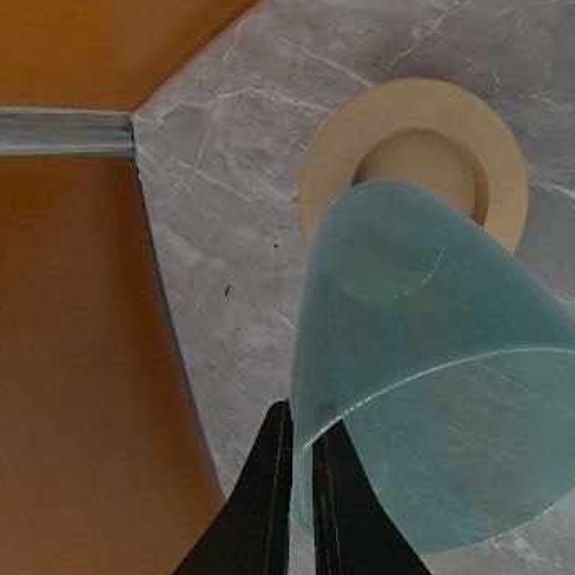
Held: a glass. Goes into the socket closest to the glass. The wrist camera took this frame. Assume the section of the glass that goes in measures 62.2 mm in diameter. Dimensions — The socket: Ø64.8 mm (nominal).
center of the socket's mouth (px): (422, 201)
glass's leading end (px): (382, 241)
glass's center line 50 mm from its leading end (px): (409, 312)
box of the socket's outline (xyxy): [348, 126, 489, 272]
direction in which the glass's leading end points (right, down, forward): [-0.02, -0.46, 0.89]
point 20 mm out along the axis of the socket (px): (436, 208)
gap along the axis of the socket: 10.0 mm
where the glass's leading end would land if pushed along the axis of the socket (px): (377, 236)
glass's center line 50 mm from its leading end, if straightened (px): (412, 279)

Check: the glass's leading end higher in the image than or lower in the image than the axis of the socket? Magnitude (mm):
lower, 15.7 mm

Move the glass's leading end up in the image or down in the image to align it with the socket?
up

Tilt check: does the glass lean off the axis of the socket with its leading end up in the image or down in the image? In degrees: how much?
up, 13.3°

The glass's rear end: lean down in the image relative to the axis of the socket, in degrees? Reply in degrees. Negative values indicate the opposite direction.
13.3
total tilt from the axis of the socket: 13.3°
